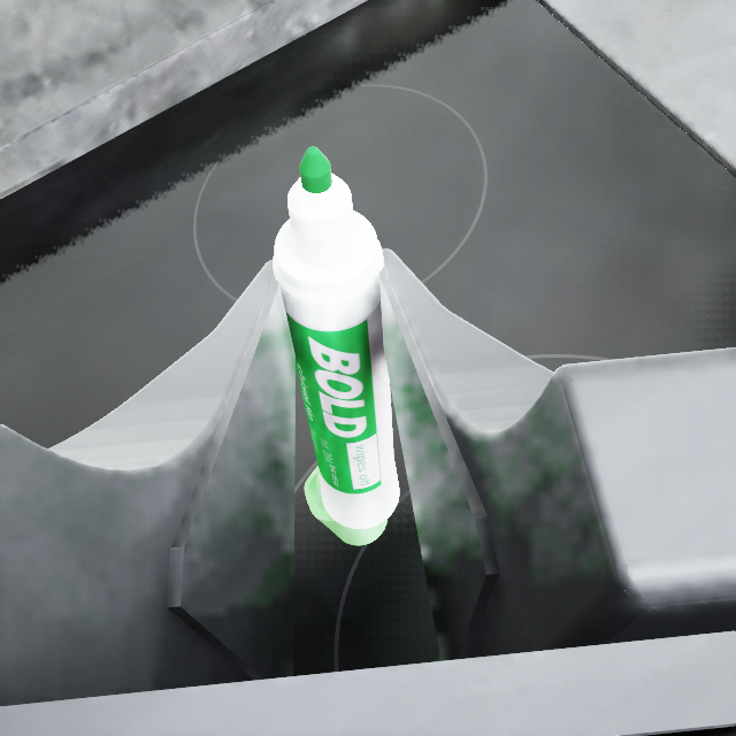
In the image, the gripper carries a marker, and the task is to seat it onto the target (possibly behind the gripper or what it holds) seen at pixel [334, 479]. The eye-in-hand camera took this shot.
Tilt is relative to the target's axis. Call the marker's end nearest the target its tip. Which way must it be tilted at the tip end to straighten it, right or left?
right
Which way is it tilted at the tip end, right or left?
left
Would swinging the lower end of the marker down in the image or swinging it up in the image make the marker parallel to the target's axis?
Up
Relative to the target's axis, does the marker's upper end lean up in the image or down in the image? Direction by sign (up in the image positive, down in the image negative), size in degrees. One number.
2
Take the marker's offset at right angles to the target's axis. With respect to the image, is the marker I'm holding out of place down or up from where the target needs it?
down
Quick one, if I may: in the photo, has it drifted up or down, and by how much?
Down, 5.6 mm
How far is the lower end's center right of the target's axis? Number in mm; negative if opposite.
7.7
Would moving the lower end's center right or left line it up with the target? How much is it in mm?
Left, 7.7 mm
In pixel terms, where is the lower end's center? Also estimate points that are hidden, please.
(360, 492)
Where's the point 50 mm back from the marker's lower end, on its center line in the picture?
(345, 388)
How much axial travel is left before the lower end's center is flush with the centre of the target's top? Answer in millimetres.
3.4 mm
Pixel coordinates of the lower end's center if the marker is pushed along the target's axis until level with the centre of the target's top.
(363, 498)
